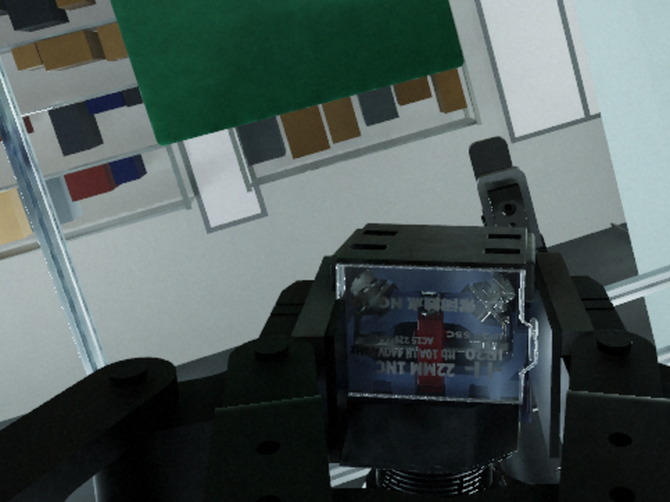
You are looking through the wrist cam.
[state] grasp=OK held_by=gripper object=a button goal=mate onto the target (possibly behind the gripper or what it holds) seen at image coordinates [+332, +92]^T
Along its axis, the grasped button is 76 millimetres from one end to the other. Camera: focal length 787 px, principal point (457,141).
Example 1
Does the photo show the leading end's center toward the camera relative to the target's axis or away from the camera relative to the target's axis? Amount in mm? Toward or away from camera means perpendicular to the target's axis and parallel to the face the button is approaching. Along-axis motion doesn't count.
Can't tell exactly from this view: somewhere between 11.0 mm toward and 5.0 mm away. A closer look or another angle would help.
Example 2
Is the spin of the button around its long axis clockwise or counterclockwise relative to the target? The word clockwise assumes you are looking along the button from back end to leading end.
counterclockwise
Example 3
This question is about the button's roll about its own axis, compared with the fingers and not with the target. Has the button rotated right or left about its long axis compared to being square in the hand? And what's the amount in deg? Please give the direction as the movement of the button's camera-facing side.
left, 7 deg
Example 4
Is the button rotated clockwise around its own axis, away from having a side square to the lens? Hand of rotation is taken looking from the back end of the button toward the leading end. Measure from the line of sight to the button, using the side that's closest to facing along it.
no
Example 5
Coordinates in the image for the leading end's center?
(438,241)
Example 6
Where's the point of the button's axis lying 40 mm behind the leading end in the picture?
(437,447)
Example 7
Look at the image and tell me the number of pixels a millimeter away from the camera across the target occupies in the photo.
0.4
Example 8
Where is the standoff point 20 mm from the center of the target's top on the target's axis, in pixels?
(363,198)
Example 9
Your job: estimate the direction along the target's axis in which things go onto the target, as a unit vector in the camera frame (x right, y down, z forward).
[-0.26, -0.95, -0.15]
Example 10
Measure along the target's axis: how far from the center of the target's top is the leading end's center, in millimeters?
31.2 mm
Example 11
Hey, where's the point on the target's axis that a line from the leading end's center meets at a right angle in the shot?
(380,255)
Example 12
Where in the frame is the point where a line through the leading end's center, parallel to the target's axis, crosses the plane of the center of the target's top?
(392,76)
